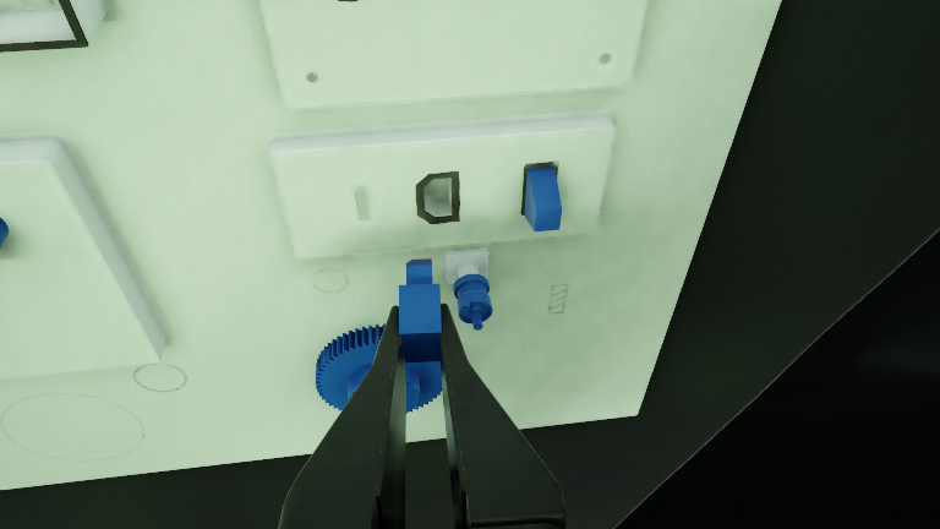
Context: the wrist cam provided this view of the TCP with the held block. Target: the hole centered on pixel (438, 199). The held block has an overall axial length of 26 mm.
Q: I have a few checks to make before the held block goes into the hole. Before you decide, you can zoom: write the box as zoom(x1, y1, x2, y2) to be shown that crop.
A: zoom(310, 130, 560, 380)
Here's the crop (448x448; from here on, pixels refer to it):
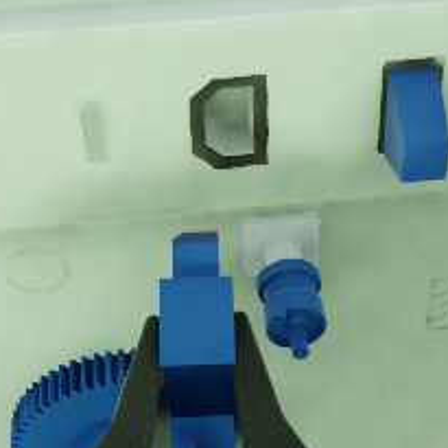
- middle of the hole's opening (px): (229, 124)
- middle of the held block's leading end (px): (195, 256)
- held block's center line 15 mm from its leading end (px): (197, 331)
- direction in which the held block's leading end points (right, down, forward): [-0.06, -0.85, 0.52]
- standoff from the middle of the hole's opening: 36.1 mm
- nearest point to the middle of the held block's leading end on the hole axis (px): (249, 253)
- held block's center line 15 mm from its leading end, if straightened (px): (202, 320)
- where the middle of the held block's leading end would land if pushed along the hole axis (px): (181, 126)

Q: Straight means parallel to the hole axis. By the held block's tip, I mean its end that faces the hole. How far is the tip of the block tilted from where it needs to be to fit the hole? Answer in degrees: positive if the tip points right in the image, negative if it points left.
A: +4.5°

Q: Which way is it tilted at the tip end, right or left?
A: right

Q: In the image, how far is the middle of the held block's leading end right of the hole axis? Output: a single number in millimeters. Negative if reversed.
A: -9.6

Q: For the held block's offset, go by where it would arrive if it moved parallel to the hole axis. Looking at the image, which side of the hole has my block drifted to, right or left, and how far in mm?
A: Left, 9.6 mm

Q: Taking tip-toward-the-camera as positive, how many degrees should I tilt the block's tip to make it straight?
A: -12.5 degrees

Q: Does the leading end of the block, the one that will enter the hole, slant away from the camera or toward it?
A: toward
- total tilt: 13.3°
